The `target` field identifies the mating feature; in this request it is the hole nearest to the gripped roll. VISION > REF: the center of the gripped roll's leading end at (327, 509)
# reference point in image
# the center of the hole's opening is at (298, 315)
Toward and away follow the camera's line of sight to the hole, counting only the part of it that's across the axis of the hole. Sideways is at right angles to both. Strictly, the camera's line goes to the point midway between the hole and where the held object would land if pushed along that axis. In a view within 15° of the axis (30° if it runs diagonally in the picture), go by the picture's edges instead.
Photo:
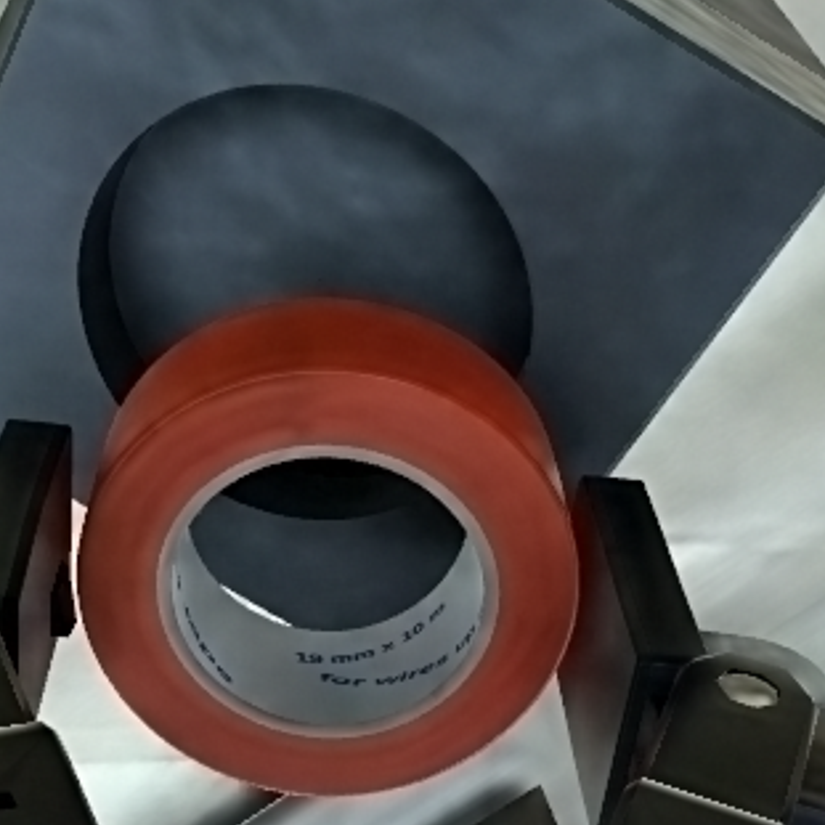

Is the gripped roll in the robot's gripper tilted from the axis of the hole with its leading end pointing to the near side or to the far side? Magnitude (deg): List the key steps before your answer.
Leading end at (327, 509)
10 mm back along its center line: (326, 551)
If it were straight, that would be at (309, 551)
The difference has a component of 7.3 px to the near side
At about 7.73 px/mm, that's 7.3 / 7.73 = 0.9 mm
Its back end leans asin(0.9 / 10) = 5° that way, so its leading end points to the far side
So: 5° to the far side
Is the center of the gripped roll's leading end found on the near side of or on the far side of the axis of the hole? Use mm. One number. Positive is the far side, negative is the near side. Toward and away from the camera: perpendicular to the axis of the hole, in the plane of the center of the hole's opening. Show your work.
Leading end at (327, 509), hole at (298, 315)
Gap along the axis ≈ 12.5 mm
Pushed straight in, it lands at (348, 461)
Its miss has a component of 107.2 px to the far side
Scale that way ≈ 7.54 px/mm
Offset = 107.2 / 7.54 = 14.2 mm
So: 14.2
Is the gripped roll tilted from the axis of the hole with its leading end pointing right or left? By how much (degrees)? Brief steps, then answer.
Leading end at (327, 509)
10 mm back along its center line: (326, 551)
If it were straight, that would be at (309, 551)
The difference has a component of 15.7 px right
At about 9.12 px/mm, that's 15.7 / 9.12 = 1.7 mm
Its back end leans asin(1.7 / 10) = 10° that way, so its leading end points left
So: 10° left
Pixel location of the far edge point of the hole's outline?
(213, 493)
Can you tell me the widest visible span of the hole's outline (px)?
467
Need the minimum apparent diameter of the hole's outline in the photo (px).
418
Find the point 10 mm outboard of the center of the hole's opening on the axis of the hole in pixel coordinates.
(279, 348)
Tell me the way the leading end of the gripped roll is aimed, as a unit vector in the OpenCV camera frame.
[0.01, -0.50, 0.87]
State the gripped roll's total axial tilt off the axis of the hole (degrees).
11
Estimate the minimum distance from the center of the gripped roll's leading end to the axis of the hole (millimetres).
19.3
